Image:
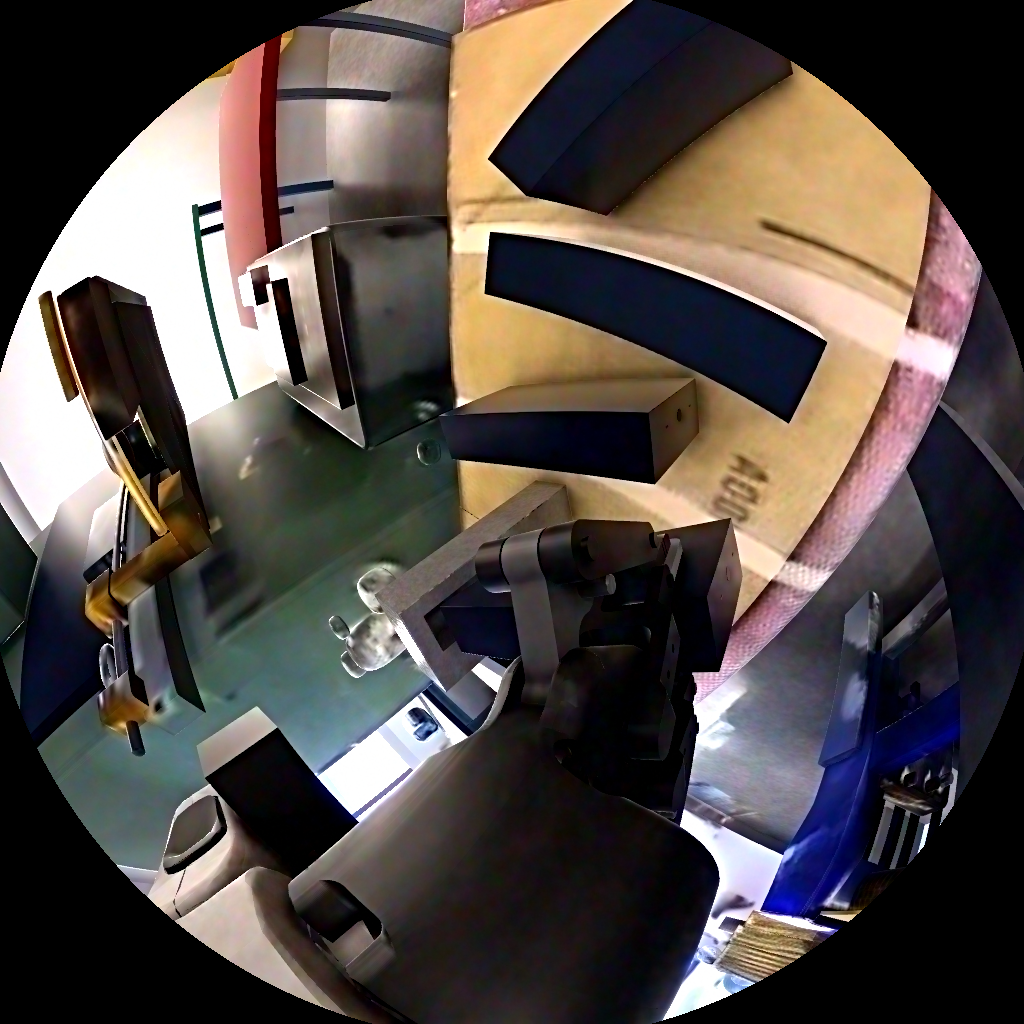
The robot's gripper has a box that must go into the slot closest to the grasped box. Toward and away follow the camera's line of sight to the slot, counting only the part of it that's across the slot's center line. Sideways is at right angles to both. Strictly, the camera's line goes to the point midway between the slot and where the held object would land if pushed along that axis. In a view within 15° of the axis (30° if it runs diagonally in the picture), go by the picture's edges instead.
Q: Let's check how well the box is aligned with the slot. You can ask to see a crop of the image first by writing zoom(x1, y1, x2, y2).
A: zoom(440, 440, 880, 880)
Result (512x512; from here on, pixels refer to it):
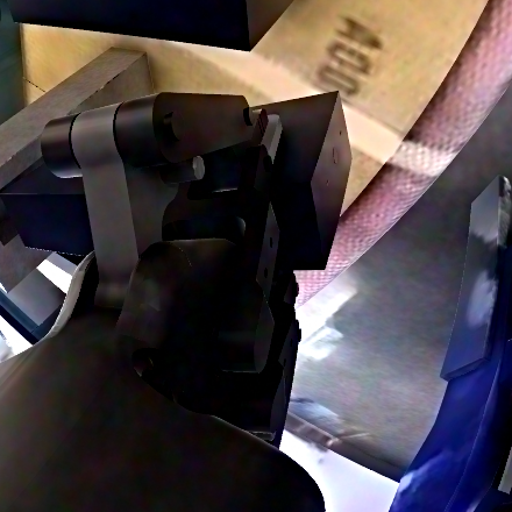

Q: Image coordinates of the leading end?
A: (58, 186)

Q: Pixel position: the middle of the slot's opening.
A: (40, 187)

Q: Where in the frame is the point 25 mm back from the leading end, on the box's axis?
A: (89, 186)

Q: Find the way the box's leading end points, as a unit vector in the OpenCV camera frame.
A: [-0.71, 0.19, 0.68]

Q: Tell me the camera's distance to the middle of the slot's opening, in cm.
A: 26.2 cm

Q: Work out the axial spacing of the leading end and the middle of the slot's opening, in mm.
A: 15

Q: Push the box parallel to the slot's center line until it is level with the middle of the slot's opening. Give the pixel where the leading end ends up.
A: (41, 178)

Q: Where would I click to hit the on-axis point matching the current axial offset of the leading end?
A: (56, 195)

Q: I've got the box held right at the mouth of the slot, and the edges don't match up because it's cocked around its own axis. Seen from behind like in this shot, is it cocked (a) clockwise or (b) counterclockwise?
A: a

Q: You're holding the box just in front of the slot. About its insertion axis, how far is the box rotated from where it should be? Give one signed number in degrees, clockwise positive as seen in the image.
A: +10°

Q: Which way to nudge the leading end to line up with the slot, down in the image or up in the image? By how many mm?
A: 5 mm down

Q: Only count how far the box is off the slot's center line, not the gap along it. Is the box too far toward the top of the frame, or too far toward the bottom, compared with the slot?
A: Too far toward the top

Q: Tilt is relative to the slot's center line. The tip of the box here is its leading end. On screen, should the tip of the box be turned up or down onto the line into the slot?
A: up

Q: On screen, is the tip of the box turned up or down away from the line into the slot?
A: down
